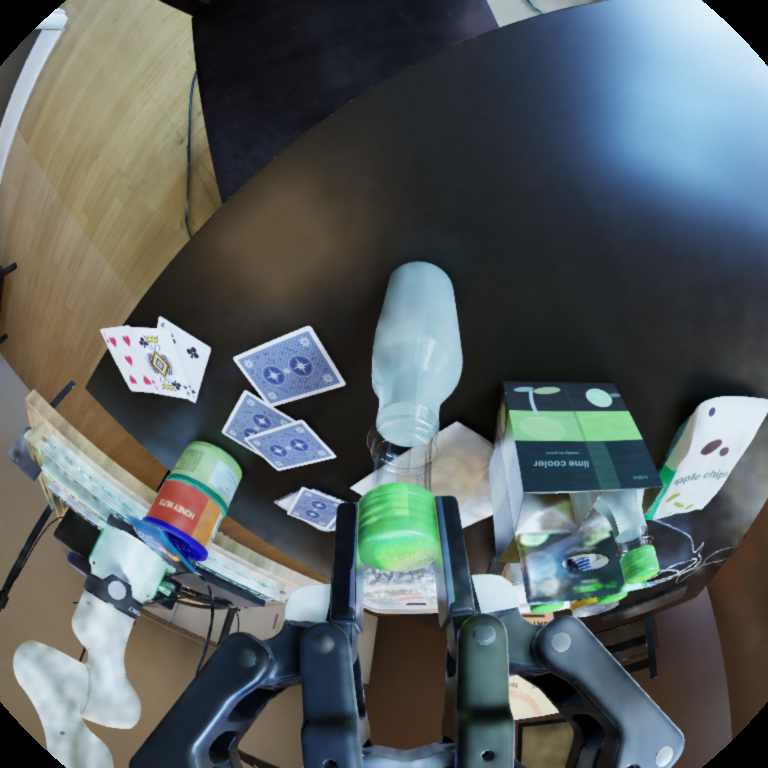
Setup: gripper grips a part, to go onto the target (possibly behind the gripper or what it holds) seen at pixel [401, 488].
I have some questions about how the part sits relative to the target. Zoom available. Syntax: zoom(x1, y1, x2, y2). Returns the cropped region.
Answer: zoom(340, 470, 470, 600)
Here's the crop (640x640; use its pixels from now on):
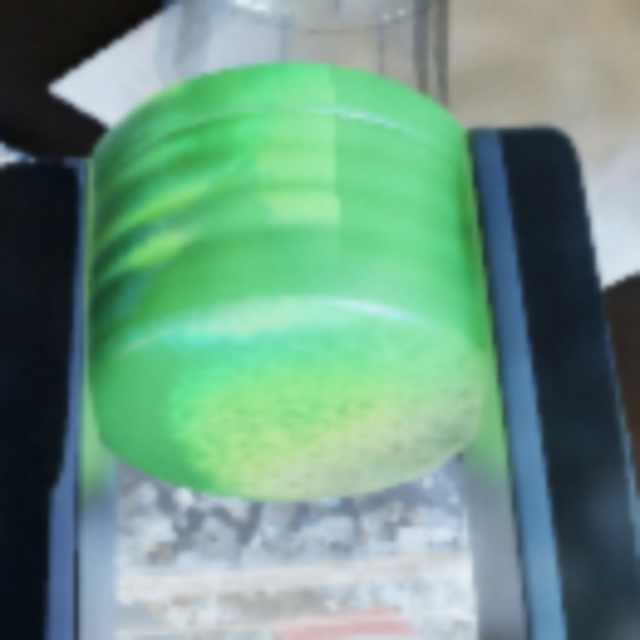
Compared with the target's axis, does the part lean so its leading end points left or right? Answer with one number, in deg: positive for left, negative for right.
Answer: 6
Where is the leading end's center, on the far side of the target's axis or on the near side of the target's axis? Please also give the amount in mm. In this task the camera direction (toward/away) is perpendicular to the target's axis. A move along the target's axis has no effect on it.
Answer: near side, 0.9 mm
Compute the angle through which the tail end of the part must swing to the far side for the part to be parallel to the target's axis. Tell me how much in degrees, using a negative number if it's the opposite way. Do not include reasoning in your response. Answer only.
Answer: 7
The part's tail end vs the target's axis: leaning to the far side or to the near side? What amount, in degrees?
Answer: near side, 7 degrees
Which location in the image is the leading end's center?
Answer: (283, 186)
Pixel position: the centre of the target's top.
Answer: (300, 93)
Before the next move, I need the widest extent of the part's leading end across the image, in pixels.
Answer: 394 px
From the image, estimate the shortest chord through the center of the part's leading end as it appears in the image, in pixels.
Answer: 234 px
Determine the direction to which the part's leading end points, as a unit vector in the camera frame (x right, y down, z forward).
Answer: [0.01, -0.53, 0.85]
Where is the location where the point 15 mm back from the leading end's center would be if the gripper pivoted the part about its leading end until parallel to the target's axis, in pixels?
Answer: (259, 391)
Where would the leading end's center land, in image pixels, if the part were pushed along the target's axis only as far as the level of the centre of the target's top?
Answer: (295, 85)
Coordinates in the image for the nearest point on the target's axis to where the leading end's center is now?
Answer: (289, 194)
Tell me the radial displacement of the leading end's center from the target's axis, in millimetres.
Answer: 1.0 mm
